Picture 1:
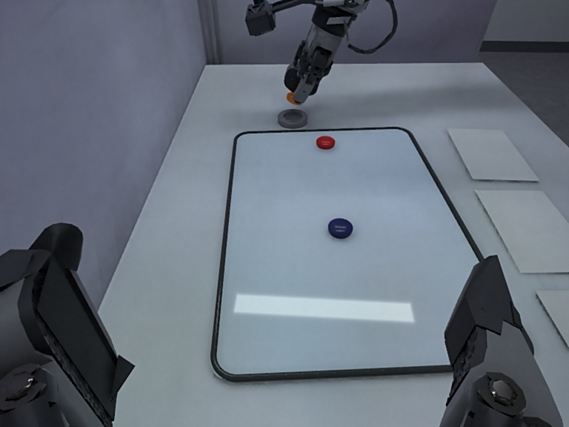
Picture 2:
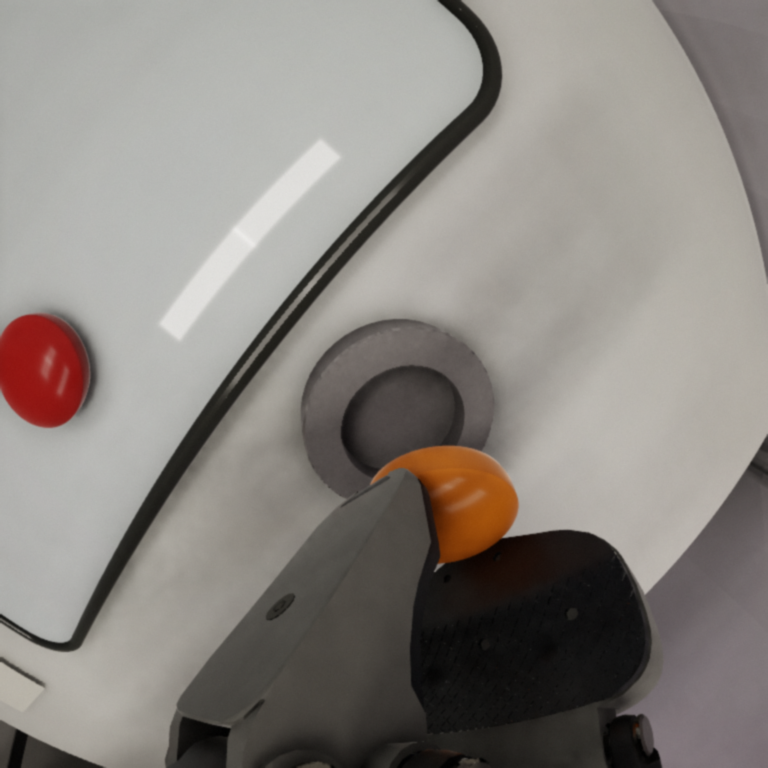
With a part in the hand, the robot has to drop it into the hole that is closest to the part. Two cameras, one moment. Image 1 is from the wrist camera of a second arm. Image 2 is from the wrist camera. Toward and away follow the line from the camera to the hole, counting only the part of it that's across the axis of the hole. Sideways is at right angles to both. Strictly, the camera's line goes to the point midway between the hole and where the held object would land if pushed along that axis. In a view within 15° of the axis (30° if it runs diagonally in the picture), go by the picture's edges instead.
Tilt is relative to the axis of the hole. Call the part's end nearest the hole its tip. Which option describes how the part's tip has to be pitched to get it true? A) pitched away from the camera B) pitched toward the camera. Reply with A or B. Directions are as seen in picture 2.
A
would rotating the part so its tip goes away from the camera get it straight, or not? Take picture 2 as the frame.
yes
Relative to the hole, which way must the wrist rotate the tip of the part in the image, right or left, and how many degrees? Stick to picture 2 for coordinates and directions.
Left, 19 degrees
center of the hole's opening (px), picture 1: (292, 115)
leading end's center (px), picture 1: (294, 100)
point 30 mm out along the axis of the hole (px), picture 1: (292, 99)
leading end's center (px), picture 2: (438, 496)
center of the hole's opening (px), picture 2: (405, 427)
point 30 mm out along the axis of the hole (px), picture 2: (449, 492)
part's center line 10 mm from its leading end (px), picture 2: (443, 537)
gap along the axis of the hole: 28.5 mm
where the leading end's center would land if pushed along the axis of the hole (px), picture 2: (398, 433)
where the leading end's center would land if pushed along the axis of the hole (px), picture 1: (294, 115)
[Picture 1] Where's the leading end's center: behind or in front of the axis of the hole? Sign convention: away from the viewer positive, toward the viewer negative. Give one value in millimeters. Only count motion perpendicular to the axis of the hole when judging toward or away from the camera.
-0.1
